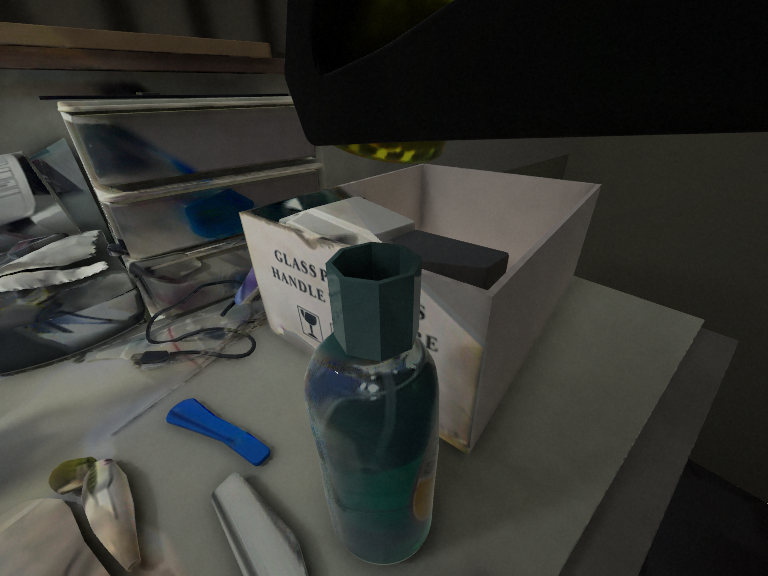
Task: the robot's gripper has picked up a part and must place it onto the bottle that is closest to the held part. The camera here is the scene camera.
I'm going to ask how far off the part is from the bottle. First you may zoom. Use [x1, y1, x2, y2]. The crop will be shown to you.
[170, 0, 630, 460]
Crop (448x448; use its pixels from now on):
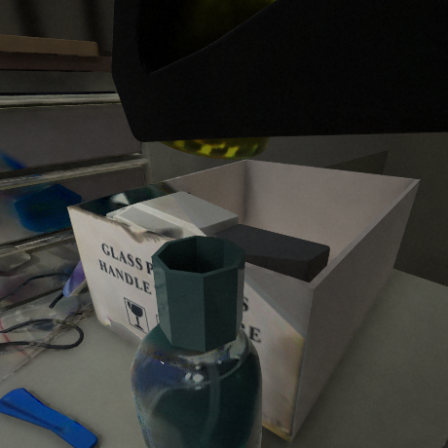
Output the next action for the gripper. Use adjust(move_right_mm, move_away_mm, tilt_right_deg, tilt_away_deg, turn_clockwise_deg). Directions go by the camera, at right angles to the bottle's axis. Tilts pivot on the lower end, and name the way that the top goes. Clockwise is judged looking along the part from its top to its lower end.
adjust(-2.0, -6.9, -11, 10, 0)
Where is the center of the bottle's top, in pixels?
(199, 253)
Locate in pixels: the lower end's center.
(204, 136)
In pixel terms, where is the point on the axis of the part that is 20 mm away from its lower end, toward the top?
(222, 26)
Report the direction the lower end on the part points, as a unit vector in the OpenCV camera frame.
[-0.18, 0.75, 0.64]
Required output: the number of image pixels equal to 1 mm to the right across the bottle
4.0
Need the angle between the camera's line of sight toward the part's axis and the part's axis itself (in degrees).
74.0 degrees
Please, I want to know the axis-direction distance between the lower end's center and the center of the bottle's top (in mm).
26.3 mm
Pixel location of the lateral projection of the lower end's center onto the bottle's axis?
(195, 140)
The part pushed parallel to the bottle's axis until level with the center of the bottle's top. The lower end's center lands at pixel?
(206, 242)
